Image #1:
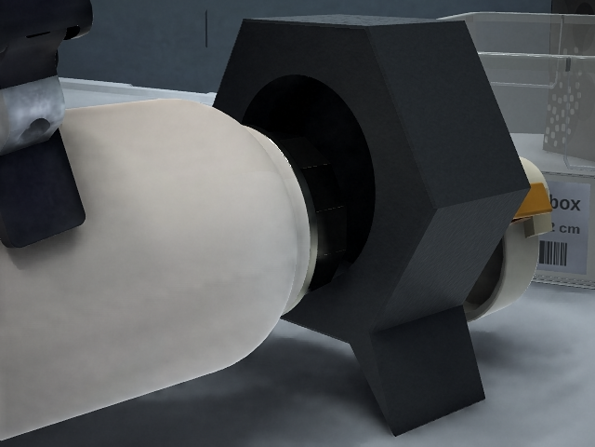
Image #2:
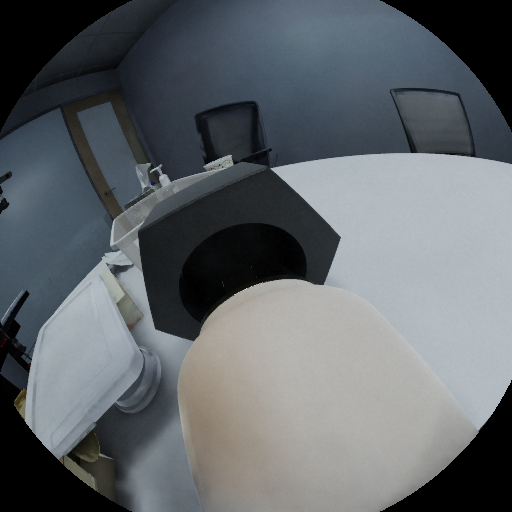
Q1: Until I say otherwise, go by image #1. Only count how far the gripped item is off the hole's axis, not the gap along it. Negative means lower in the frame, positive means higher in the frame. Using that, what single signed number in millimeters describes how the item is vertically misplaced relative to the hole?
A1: -11 mm
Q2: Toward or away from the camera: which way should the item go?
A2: Toward the camera
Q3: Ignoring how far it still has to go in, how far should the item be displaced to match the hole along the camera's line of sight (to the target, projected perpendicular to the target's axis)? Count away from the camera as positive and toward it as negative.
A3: -4 mm
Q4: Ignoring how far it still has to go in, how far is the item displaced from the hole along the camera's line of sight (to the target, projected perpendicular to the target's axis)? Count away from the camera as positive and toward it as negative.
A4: +4 mm
